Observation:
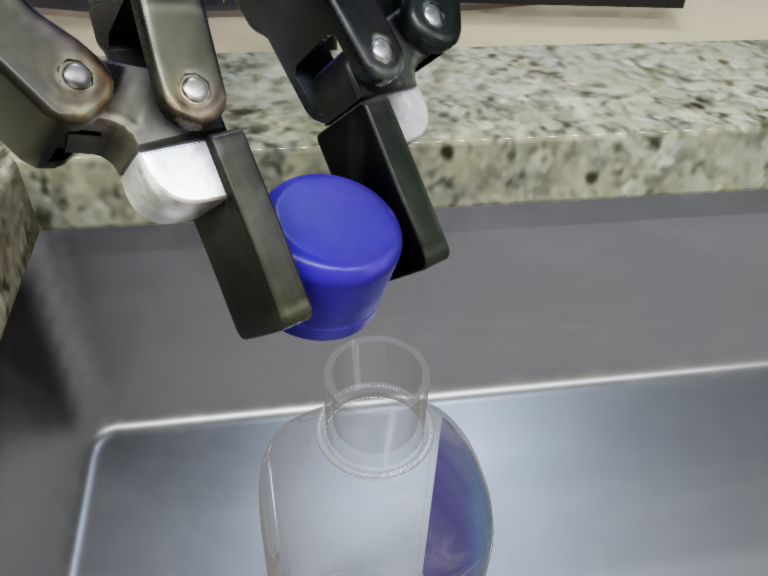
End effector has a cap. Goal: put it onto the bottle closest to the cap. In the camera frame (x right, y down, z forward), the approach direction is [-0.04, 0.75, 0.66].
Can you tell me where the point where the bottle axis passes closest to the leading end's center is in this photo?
[380, 307]
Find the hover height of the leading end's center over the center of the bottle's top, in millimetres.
21.2
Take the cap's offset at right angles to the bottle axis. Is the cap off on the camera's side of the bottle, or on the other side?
the other side
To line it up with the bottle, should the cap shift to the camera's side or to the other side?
the camera's side
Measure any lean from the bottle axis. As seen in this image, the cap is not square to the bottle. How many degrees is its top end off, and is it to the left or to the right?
12 degrees, to the right
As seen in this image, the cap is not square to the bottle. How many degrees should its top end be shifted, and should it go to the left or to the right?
12 degrees, to the left
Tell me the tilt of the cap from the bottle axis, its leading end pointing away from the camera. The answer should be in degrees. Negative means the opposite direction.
+9
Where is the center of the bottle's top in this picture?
[377, 373]
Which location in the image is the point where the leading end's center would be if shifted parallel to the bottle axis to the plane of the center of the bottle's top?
[316, 352]
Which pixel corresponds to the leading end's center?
[314, 286]
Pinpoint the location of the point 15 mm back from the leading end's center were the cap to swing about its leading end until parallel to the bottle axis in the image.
[312, 232]
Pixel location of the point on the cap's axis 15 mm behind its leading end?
[327, 241]
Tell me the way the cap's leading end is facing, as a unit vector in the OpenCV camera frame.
[-0.26, 0.62, 0.74]
